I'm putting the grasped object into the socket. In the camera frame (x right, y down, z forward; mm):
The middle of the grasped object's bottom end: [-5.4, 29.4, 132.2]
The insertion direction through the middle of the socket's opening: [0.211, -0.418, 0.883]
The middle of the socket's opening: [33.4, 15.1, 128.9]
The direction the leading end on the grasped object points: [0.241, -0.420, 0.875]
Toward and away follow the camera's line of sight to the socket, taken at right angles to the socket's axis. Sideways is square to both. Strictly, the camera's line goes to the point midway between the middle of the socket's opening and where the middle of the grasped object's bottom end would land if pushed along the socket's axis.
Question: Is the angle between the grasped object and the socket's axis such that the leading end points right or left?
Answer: Right
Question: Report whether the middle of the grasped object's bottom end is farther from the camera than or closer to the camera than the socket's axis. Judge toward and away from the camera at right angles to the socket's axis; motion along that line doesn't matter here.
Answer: Farther
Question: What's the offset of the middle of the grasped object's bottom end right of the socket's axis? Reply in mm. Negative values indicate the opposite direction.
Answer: -35.2
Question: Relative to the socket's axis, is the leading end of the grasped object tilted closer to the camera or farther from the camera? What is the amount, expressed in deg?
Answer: 0°
